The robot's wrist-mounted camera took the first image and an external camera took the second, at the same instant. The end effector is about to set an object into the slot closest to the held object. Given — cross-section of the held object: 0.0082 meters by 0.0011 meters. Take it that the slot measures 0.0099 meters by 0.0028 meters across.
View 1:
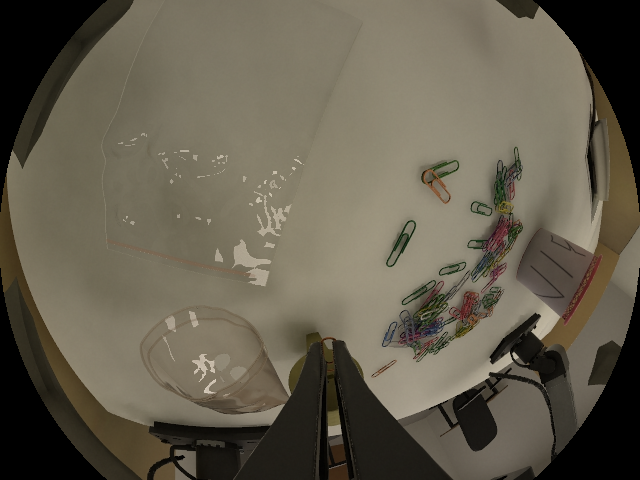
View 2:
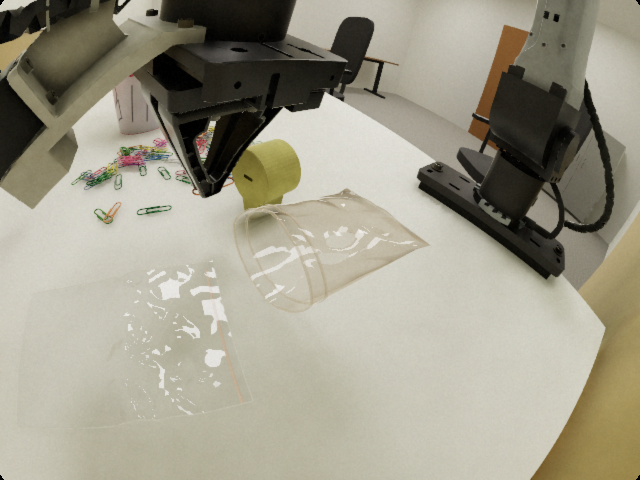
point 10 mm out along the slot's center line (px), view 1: (324, 369)
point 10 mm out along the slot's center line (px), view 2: (236, 182)
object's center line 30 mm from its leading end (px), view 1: (327, 339)
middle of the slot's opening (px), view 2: (248, 178)
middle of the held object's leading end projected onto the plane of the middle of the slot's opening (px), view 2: (245, 173)
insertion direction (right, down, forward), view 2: [0.63, -0.44, 0.64]

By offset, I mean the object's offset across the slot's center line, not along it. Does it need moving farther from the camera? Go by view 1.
Yes.

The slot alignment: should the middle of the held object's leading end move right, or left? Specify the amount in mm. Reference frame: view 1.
left, 3 mm

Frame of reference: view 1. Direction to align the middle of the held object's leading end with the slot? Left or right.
left
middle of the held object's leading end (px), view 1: (330, 371)
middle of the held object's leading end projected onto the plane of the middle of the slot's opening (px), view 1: (331, 379)
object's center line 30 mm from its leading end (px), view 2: (195, 193)
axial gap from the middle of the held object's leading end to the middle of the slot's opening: 11 mm
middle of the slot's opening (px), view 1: (325, 378)
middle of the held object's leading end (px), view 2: (233, 178)
